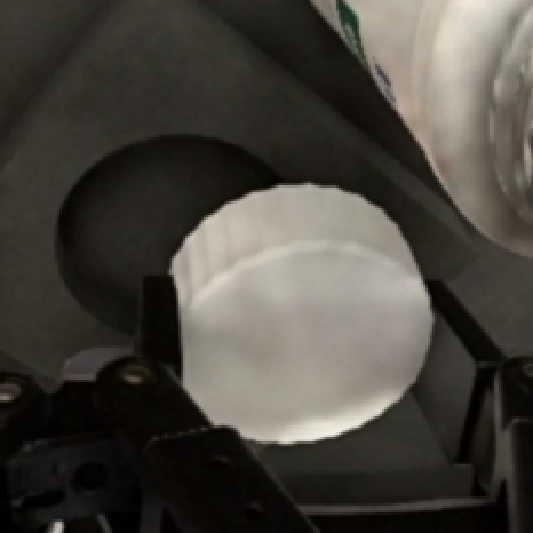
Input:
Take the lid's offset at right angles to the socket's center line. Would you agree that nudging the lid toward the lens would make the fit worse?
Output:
No
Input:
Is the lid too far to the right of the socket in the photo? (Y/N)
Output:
Y
